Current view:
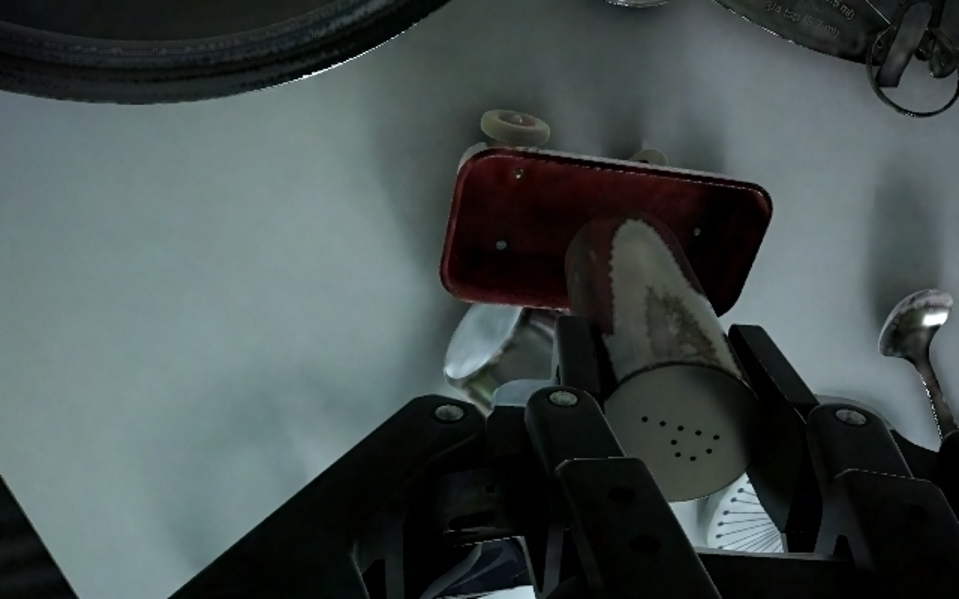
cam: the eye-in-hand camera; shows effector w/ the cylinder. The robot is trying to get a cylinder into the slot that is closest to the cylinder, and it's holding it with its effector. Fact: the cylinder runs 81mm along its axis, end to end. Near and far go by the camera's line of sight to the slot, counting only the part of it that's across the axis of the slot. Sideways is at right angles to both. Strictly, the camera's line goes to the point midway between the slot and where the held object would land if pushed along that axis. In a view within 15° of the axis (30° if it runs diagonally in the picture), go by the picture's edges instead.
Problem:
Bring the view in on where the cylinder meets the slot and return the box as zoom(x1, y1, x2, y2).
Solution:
zoom(379, 19, 959, 599)
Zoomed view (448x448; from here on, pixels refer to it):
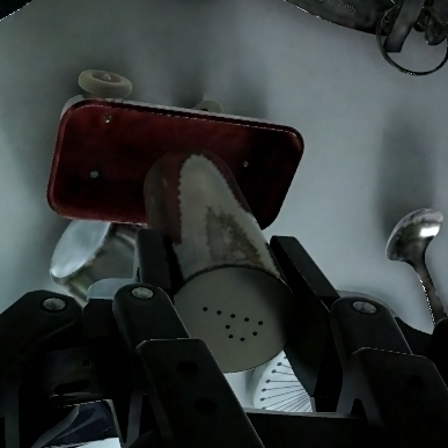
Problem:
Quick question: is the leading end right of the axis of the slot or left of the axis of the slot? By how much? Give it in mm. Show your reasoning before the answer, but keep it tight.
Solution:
Leading end at (187, 188), slot at (178, 173)
Gap along the axis ≈ 12.3 mm
Pushed straight in, it lands at (177, 174)
Its miss has a component of 0.8 px left
Scale that way ≈ 2.64 px/mm
Offset = 0.8 / 2.64 = 0.3 mm
So: Left, 0.3 mm
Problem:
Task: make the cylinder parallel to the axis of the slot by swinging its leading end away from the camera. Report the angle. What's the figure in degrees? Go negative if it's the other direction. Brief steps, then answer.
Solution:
Leading end at (187, 188)
50 mm back along its center line: (209, 257)
If it were straight, that would be at (243, 267)
The difference has a component of 23.8 px toward the camera
At about 2.6 px/mm, that's 23.8 / 2.6 = 9.2 mm
Its back end leans asin(9.2 / 50) = 11° that way, so its leading end points away from the camera
So: -11
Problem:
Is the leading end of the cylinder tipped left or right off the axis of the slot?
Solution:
Right
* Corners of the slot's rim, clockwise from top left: (69, 102), (307, 134), (267, 232), (48, 213)
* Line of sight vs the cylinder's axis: 25°
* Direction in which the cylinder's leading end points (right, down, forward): [0.05, -0.44, 0.90]
